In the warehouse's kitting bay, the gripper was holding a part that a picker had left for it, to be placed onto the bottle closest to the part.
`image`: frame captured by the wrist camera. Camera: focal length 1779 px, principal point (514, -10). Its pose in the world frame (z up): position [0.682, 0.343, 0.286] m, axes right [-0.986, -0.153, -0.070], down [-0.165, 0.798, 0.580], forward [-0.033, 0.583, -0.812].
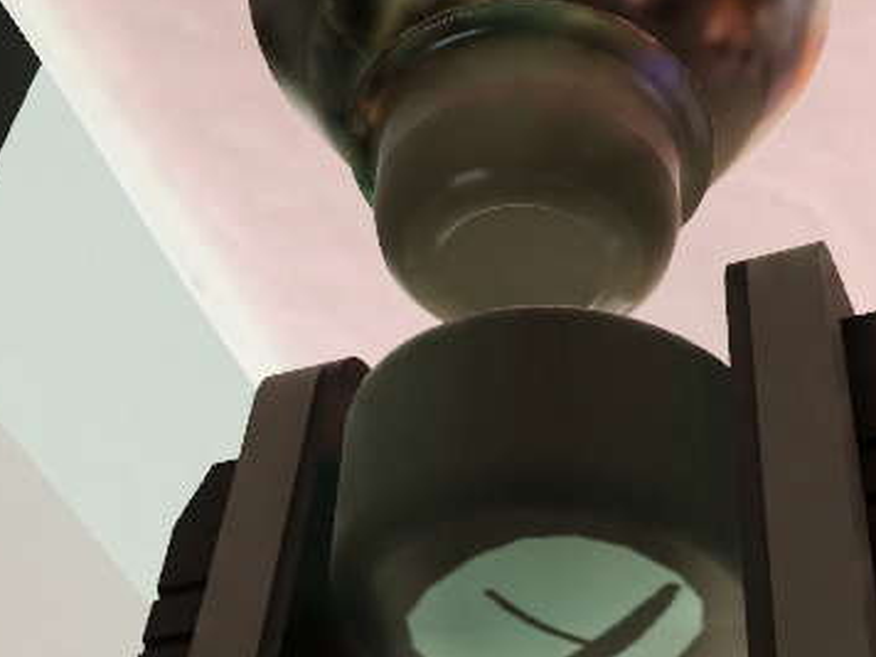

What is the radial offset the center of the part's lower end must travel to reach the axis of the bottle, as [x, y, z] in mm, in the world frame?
[3.2, 6.7, 0.0]
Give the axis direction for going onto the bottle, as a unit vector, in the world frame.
[0.00, 0.00, -1.00]
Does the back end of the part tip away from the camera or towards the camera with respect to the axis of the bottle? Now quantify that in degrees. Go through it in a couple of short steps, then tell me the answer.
If it were straight, the part would be seen about 50° from end-on
It's seen about 51° from end-on
Its back end leans 51 - 50 = 1° away from the camera, so its leading end points towards the camera
Answer: Away, 1 degree
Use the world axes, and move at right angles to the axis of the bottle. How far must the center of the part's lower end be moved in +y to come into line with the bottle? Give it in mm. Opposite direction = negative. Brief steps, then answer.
Move right ≈ -3.9 mm, along [-0.99, -0.11, 0.00]
Move away from the camera ≈ 6.3 mm, along [-0.11, 0.99, 0.00]
y: -3.9 × -0.11 + 6.3 × 0.99 = 6.7 mm
Answer: +6.7
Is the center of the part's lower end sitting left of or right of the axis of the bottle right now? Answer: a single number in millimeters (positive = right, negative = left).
+3.9
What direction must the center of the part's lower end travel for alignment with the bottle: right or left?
Left
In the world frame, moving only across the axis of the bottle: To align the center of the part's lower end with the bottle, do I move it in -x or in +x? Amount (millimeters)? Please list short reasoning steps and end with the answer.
Move right ≈ -3.9 mm, along [-0.99, -0.11, 0.00]
Move away from the camera ≈ 6.3 mm, along [-0.11, 0.99, 0.00]
x: -3.9 × -0.99 + 6.3 × -0.11 = 3.2 mm
Answer: +x, 3.2 mm
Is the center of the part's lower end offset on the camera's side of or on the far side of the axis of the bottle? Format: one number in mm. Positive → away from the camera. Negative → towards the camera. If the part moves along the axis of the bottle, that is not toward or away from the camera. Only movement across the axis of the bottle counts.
-6.3
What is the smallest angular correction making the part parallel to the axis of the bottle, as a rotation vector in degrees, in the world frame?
[1, 1, 0]
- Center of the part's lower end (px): (560, 432)
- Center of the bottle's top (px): (521, 267)
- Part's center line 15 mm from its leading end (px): (552, 623)
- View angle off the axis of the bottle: 45 degrees
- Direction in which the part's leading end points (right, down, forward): [0.06, -0.60, 0.80]
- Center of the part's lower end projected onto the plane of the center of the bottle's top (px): (574, 214)
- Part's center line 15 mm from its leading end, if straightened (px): (549, 619)
